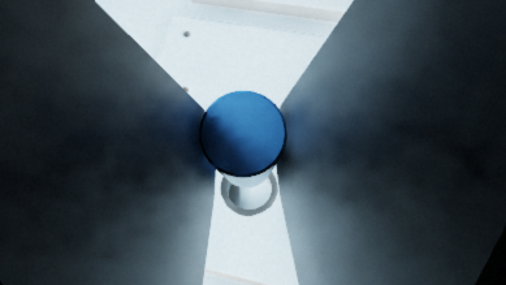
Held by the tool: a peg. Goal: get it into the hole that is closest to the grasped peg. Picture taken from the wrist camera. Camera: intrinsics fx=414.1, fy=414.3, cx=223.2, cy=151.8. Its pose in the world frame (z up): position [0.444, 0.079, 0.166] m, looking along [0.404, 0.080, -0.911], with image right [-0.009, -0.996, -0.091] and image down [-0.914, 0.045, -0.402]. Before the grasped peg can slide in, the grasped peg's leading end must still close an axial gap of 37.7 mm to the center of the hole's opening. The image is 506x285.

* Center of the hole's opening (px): (249, 187)
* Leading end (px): (246, 161)
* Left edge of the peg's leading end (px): (219, 163)
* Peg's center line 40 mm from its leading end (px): (243, 140)
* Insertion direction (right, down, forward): [0.09, 0.40, 0.91]
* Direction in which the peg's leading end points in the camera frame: [0.07, 0.12, 0.99]
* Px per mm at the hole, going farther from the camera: 2.5
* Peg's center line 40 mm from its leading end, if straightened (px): (238, 86)
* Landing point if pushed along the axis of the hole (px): (250, 199)

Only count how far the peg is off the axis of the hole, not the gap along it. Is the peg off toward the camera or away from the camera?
toward the camera

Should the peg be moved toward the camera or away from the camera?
away from the camera

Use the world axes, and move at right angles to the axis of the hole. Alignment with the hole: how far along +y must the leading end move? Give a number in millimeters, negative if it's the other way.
0

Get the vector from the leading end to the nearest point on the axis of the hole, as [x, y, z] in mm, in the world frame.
[4.6, 0.4, 0.0]

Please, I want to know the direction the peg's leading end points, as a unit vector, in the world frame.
[0.29, 0.02, -0.96]

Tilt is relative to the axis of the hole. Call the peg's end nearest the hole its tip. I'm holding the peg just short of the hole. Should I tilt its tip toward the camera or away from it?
Toward the camera.

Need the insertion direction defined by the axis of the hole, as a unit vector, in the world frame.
[0.00, 0.00, -1.00]
